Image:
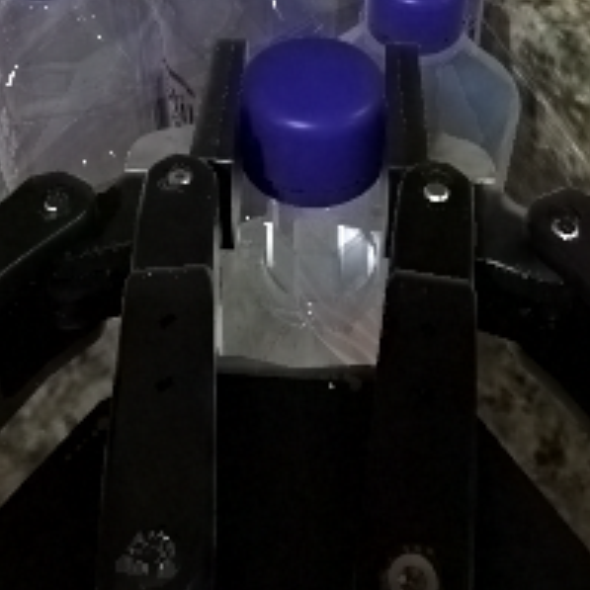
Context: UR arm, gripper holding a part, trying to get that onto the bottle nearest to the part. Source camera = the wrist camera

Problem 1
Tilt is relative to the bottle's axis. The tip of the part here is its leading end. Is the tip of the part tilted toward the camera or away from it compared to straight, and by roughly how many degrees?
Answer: Toward the camera, 9°
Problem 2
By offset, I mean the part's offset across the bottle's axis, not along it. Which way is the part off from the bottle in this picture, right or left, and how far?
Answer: Left, 1.7 mm
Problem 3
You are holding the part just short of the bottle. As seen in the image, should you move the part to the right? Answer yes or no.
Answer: Yes
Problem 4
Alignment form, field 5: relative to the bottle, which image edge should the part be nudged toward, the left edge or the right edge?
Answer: Right edge
